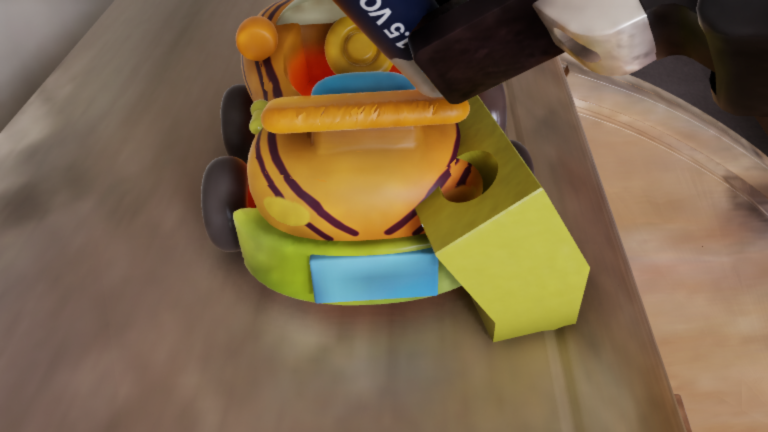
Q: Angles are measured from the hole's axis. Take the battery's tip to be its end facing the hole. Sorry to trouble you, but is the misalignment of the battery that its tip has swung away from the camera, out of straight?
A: Yes

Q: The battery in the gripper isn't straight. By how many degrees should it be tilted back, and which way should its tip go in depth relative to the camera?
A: 17°, tip toward the camera

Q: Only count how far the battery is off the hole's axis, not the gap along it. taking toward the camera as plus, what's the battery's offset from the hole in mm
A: -7 mm

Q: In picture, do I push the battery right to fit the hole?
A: No

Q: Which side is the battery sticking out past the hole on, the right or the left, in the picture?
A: right

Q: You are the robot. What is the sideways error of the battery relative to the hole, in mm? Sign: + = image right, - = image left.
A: +9 mm
